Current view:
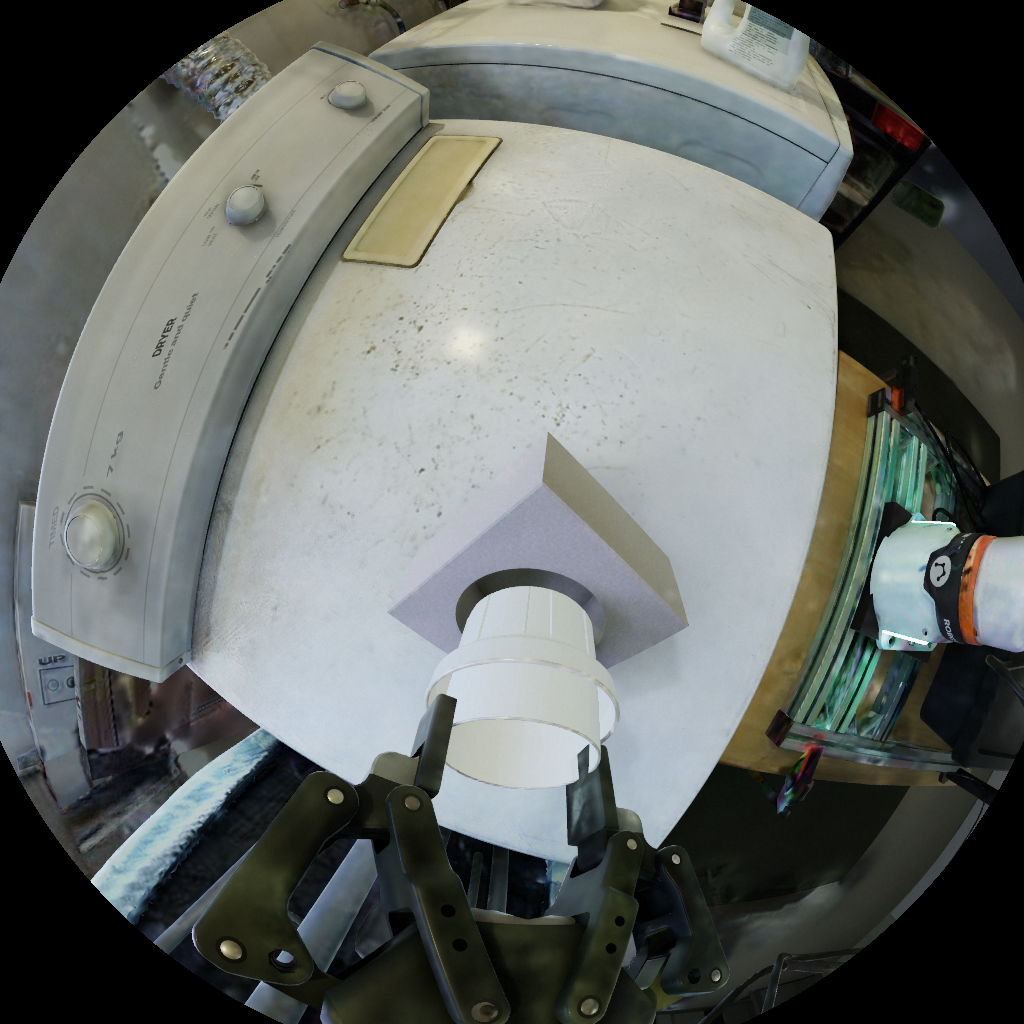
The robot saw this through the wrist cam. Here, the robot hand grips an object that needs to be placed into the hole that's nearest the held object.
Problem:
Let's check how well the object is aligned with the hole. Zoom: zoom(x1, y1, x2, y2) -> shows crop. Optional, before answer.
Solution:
zoom(350, 510, 700, 860)
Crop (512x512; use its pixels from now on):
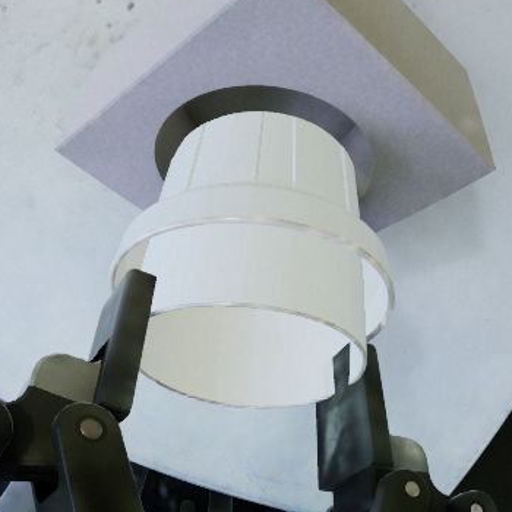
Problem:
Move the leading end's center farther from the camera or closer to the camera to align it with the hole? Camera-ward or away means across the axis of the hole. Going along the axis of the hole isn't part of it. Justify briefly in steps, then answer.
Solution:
Leading end at (262, 180), hole at (262, 169)
Gap along the axis ≈ 7.8 mm
Pushed straight in, it lands at (264, 162)
Its miss has a component of 7.1 px closer to the camera
Scale that way ≈ 2.01 px/mm
Offset = 7.1 / 2.01 = 3.5 mm
Answer: farther
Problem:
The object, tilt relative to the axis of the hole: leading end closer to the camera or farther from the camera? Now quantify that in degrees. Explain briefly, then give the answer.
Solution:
If it were straight, the object would be seen about 50° from end-on
It's seen about 45° from end-on
Its back end leans 50 - 45 = 5° closer to the camera, so its leading end points farther from the camera
Answer: 5° farther
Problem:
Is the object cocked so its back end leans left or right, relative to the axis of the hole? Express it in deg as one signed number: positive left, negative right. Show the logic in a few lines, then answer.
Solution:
Leading end at (262, 180)
50 mm back along its center line: (248, 315)
If it were straight, that would be at (244, 322)
The difference has a component of 3.6 px right
At about 3.93 px/mm, that's 3.6 / 3.93 = 0.9 mm
Its back end leans asin(0.9 / 50) = 1° that way, so its leading end points left
Answer: -1
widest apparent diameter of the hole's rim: 220 px
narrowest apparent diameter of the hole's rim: 145 px
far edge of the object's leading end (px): (255, 237)
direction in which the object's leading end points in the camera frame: [0.10, -0.46, 0.88]
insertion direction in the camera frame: [0.12, -0.52, 0.84]
